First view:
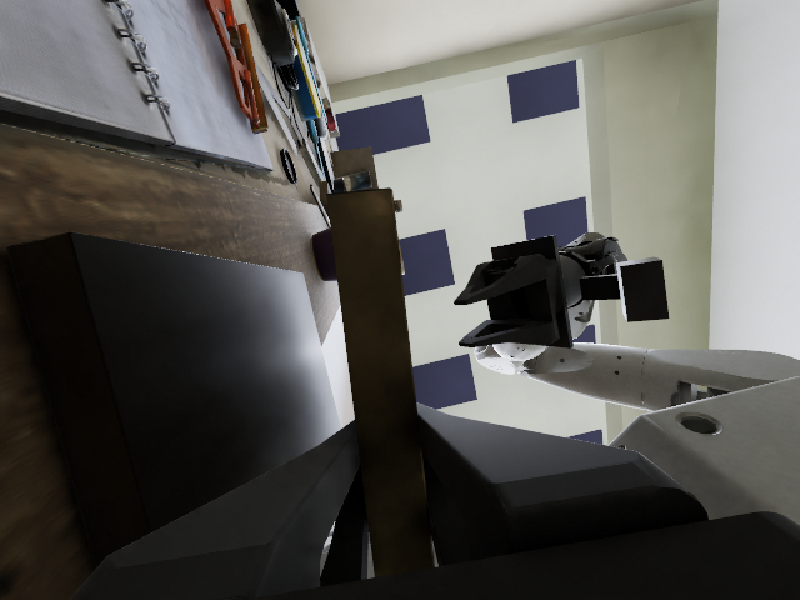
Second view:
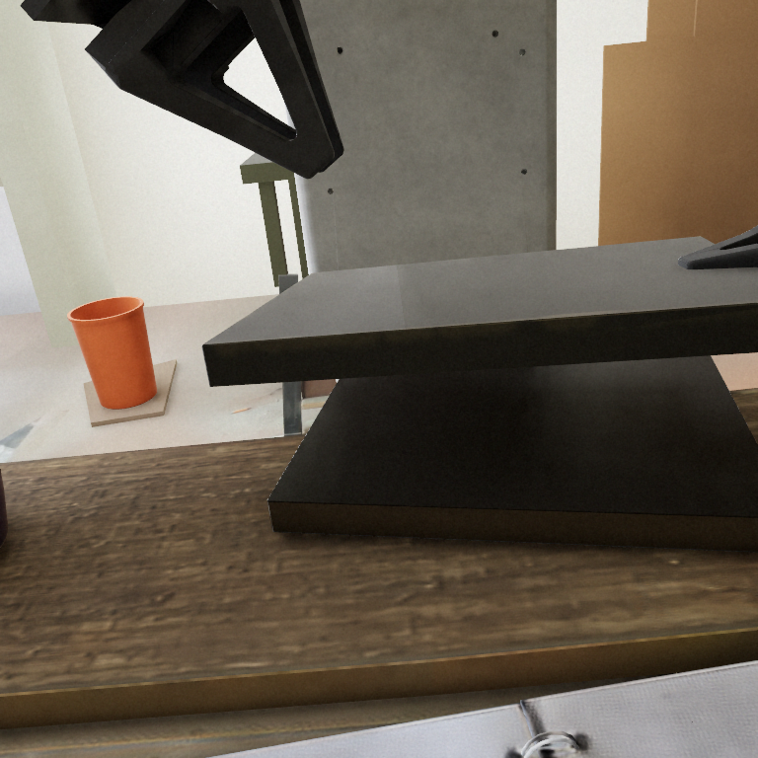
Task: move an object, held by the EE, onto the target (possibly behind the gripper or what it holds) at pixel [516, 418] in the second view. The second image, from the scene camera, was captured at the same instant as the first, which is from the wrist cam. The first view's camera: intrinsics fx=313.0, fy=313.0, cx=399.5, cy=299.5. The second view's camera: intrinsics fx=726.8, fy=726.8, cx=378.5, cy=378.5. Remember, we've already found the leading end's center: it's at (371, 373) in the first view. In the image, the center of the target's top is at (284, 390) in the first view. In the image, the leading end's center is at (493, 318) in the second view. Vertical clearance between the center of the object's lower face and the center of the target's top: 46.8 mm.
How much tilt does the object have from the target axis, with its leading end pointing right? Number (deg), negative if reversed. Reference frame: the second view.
2.4
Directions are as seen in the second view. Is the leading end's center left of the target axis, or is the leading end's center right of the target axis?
Left
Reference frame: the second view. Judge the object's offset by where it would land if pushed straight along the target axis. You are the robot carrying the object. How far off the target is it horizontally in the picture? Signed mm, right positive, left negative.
-9 mm
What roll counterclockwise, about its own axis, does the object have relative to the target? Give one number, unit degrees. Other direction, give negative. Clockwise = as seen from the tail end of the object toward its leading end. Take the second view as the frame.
1.9
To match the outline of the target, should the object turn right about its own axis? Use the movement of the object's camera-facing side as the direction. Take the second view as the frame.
No
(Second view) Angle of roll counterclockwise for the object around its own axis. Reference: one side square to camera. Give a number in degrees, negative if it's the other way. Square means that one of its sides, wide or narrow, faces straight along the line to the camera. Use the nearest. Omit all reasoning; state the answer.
-2.9
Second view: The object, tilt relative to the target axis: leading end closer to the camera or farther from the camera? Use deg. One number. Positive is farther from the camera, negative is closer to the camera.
-6.7
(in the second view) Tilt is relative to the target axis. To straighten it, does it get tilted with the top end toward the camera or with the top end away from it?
Top toward
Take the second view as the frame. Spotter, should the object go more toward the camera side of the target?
Yes
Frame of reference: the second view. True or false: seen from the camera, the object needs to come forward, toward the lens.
True
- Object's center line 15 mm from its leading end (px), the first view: (397, 370)
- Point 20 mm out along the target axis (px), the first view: (320, 382)
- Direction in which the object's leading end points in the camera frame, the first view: [-0.99, 0.12, -0.06]
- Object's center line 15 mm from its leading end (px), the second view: (490, 284)
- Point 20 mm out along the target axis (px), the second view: (515, 378)
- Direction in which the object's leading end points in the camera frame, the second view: [0.12, 0.95, 0.29]
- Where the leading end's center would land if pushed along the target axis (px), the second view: (496, 413)
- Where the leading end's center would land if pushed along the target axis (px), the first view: (292, 392)
